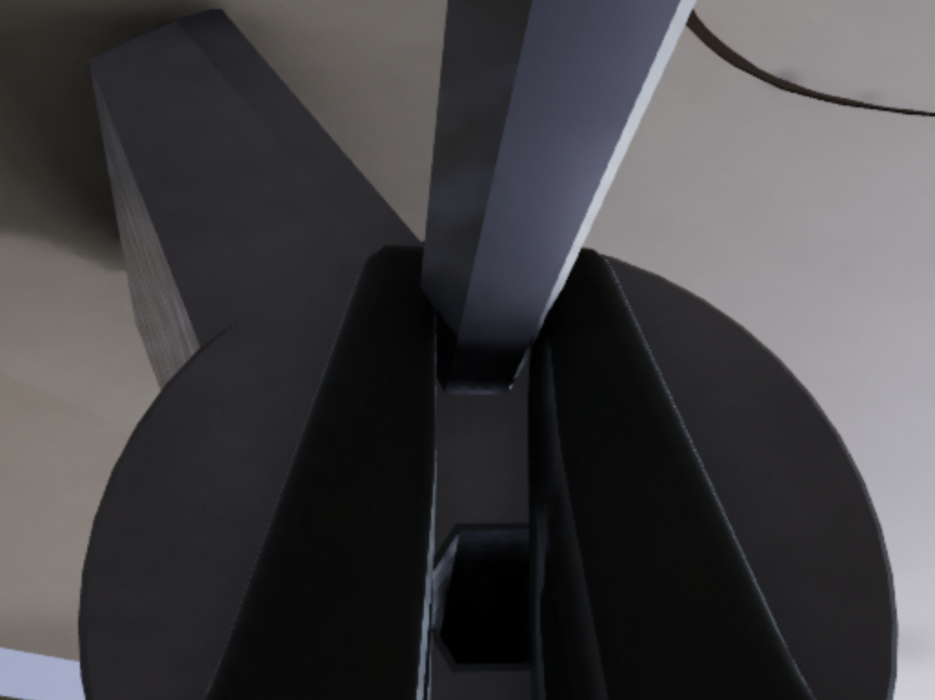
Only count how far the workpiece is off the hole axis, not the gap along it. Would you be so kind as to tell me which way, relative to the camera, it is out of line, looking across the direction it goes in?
Away from the camera
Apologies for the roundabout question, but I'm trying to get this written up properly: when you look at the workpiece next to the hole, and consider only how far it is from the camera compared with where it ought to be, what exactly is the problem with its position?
It's too far from the camera
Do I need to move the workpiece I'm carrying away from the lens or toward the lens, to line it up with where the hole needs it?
I need to move it toward the lens.
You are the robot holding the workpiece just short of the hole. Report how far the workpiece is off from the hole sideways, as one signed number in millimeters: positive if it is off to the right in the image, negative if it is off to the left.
-4.7 mm
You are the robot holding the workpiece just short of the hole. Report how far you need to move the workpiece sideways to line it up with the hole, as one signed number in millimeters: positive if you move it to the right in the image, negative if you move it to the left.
+4.7 mm
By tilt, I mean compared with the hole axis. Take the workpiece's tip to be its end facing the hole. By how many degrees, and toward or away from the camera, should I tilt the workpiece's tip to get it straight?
15.8 degrees, toward the camera.
